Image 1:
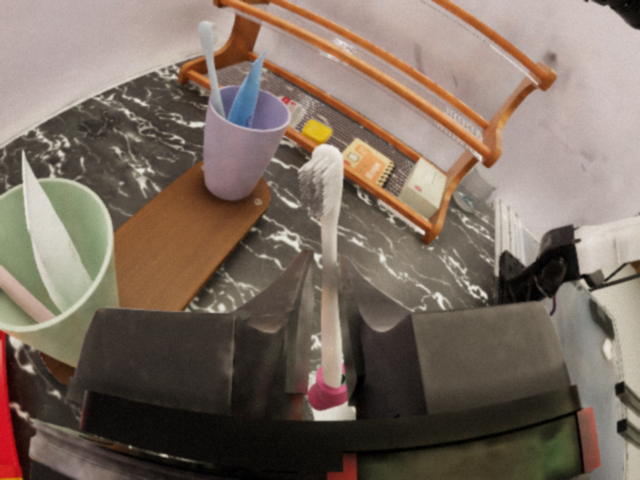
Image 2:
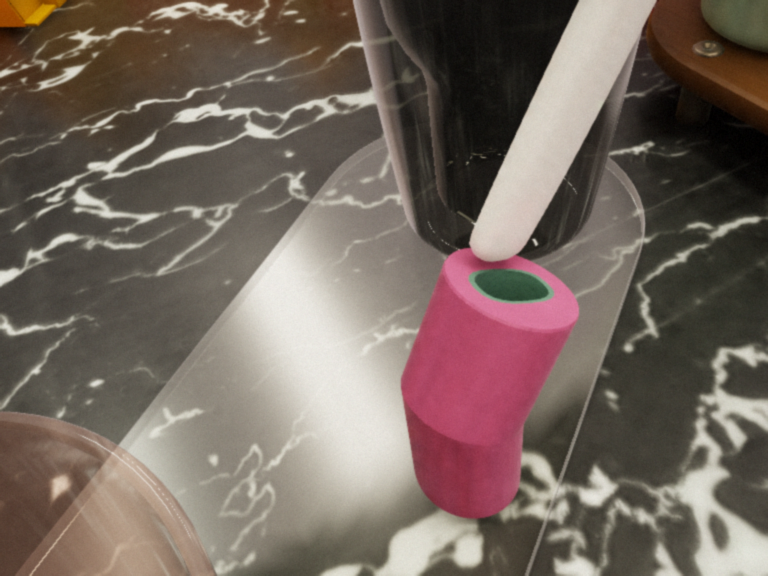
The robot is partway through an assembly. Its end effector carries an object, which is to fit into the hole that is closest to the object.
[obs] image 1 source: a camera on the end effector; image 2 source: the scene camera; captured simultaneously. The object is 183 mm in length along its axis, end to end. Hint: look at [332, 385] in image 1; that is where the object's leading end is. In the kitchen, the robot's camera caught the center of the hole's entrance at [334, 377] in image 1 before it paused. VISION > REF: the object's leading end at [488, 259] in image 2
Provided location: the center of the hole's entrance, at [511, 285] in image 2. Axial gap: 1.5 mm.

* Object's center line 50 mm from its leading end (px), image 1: [331, 352]
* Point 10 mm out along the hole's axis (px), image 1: [334, 372]
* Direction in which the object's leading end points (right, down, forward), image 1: [0.04, 0.77, 0.64]
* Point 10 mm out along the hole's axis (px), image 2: [530, 243]
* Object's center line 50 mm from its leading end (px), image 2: [606, 22]
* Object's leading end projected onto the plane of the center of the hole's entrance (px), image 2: [486, 265]
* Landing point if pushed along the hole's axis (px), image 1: [332, 385]

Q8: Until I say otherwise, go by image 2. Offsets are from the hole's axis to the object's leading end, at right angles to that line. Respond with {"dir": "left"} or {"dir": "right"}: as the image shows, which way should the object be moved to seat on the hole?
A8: {"dir": "right"}

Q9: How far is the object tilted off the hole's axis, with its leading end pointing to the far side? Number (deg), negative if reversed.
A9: 2

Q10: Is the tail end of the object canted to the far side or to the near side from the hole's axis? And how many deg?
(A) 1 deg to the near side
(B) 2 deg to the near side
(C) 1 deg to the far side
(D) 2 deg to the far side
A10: B

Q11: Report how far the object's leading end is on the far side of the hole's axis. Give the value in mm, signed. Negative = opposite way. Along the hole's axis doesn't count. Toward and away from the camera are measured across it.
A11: 3.9

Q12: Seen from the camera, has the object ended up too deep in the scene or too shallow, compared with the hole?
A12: Too deep

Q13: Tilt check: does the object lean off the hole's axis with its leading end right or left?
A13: Left

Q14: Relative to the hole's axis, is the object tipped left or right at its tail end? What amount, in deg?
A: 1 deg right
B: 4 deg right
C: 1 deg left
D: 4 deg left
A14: B
